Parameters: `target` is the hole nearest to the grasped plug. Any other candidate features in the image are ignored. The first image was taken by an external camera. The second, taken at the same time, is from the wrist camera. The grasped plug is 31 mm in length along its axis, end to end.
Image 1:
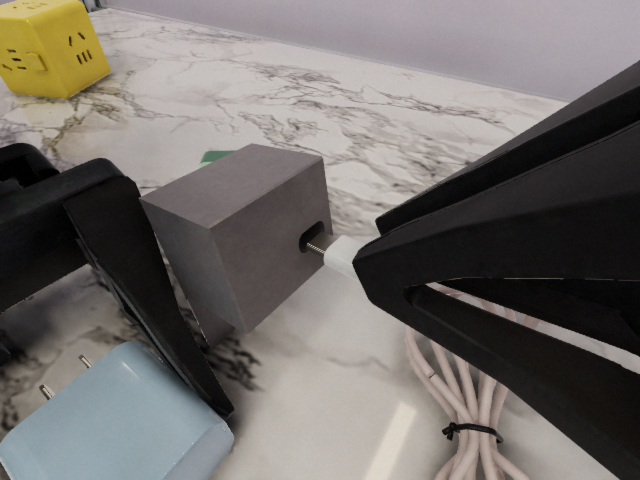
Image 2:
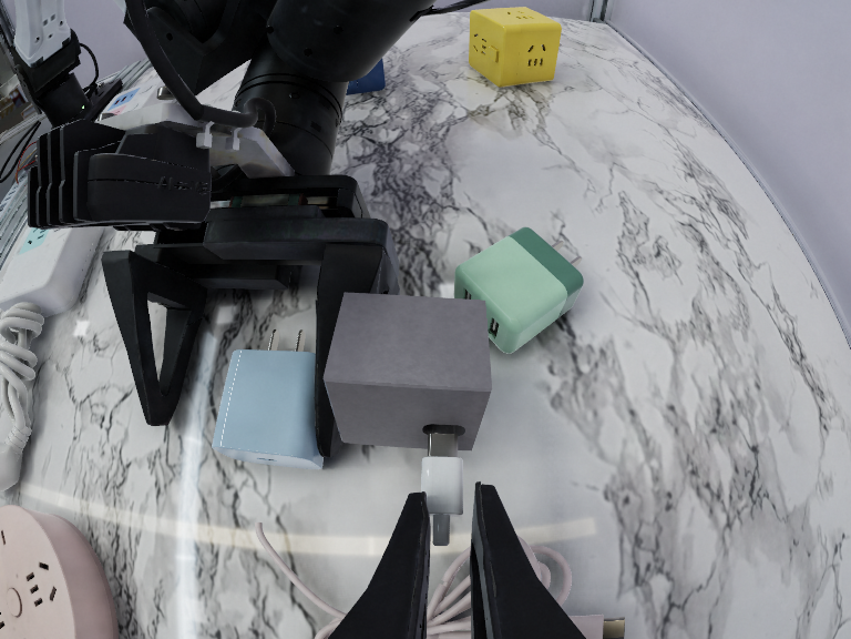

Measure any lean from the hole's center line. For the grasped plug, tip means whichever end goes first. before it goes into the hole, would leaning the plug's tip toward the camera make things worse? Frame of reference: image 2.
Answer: yes

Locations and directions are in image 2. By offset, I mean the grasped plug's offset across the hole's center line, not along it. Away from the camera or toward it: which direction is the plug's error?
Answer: Away from the camera.

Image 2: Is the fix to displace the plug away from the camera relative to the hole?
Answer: No

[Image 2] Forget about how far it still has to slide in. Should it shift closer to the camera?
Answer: Yes
